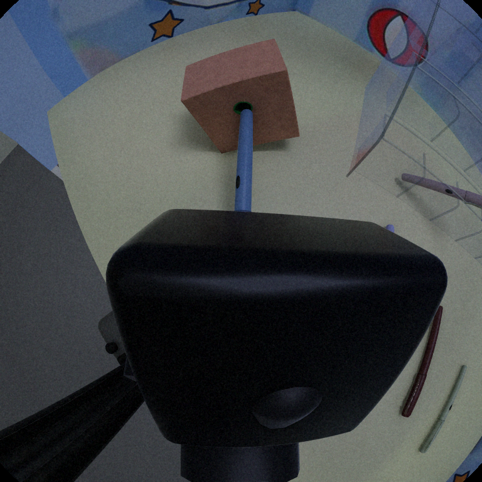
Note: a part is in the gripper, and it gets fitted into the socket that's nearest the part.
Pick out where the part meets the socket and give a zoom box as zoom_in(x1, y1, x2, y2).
zoom_in(190, 80, 290, 180)
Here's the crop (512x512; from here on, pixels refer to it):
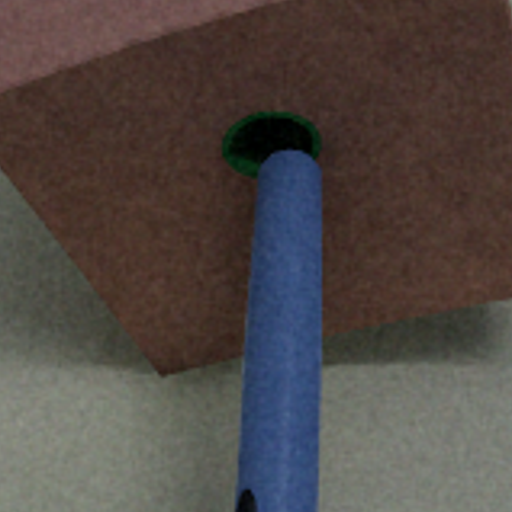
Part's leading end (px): x=290, y=162
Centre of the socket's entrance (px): x=271, y=146
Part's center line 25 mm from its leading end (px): x=285, y=292
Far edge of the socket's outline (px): x=275, y=173
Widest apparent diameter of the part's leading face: 59 px
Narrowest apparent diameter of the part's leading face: 32 px
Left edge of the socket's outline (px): x=229, y=150
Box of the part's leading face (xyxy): [261, 146, 319, 178]
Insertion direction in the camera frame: [-0.07, -0.97, 0.23]
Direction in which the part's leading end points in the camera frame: [0.04, -1.00, 0.04]
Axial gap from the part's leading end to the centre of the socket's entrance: 2 mm
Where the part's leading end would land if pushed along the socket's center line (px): x=289, y=153
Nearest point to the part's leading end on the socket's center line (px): x=272, y=155

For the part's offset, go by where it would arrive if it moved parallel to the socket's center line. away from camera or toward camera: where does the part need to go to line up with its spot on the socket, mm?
toward camera, 2 mm

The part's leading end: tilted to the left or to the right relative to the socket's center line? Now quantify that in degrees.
Right, 7°

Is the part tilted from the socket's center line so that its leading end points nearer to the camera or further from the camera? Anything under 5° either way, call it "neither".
Nearer

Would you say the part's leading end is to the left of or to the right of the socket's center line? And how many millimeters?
Right, 3 mm
